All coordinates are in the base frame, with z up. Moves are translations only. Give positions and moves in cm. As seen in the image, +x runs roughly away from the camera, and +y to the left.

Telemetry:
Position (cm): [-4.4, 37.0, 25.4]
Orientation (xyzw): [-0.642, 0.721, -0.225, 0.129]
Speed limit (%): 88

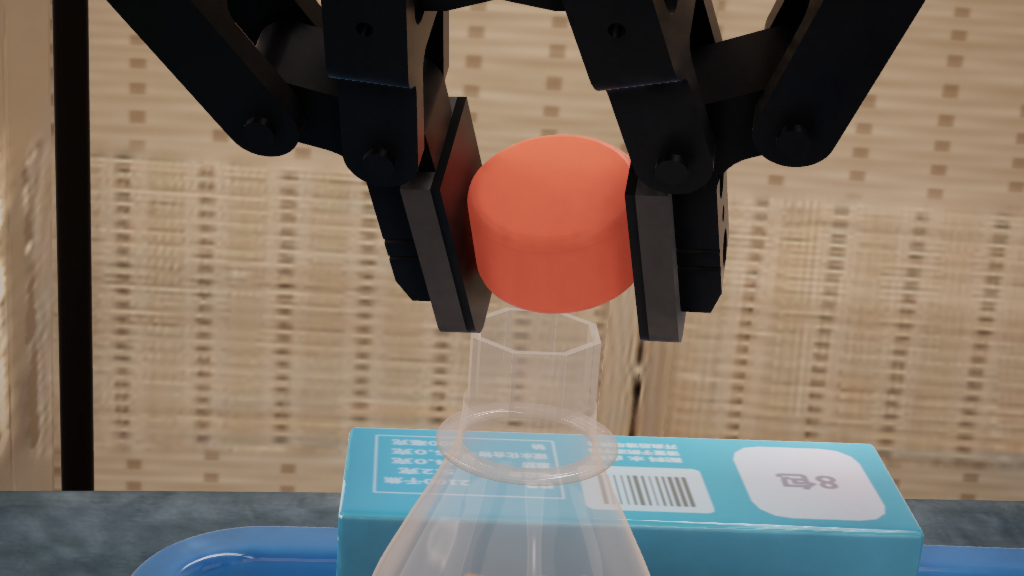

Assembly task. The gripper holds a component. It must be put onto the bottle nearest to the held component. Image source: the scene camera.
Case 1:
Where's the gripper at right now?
[-4.4, 37.0, 25.4]
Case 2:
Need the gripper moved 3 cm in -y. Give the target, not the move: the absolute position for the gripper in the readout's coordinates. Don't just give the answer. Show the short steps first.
Now at [-4.4, 37.0, 25.4]
Move by [0.0, -3.0, 0.0]
x: -4.4 + 0.0 = -4.4
y: 37.0 - 3.0 = 34.0
z: 25.4 + 0.0 = 25.4
=> [-4.4, 34.0, 25.4]
